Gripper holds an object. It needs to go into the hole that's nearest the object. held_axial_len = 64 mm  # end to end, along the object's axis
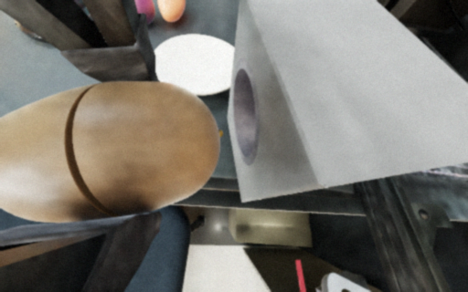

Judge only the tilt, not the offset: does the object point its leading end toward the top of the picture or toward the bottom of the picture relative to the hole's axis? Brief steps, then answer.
Leading end at (223, 132)
50 mm back along its center line: (84, 157)
If it were straight, that would be at (72, 146)
The difference has a component of 13.3 px toward the bottom of the picture
At about 2.94 px/mm, that's 13.3 / 2.94 = 4.5 mm
Its rear end leans asin(4.5 / 50) = 5° that way, so its leading end points toward the top of the picture
So: up

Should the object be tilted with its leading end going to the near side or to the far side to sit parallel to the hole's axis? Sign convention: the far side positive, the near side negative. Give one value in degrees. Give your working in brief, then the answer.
Leading end at (223, 132)
50 mm back along its center line: (84, 157)
If it were straight, that would be at (72, 146)
The difference has a component of 7.0 px to the far side
At about 2.74 px/mm, that's 7.0 / 2.74 = 2.6 mm
Its rear end leans asin(2.6 / 50) = 3° that way, so its leading end points to the near side
So: 3

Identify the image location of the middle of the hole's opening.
(241, 115)

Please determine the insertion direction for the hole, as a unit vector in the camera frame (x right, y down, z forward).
[0.98, -0.11, 0.16]

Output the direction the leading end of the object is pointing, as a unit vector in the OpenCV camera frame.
[0.98, -0.19, 0.09]

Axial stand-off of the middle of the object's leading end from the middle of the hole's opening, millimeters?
13.5 mm

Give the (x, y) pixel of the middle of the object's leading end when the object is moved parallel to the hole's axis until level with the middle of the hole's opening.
(256, 129)
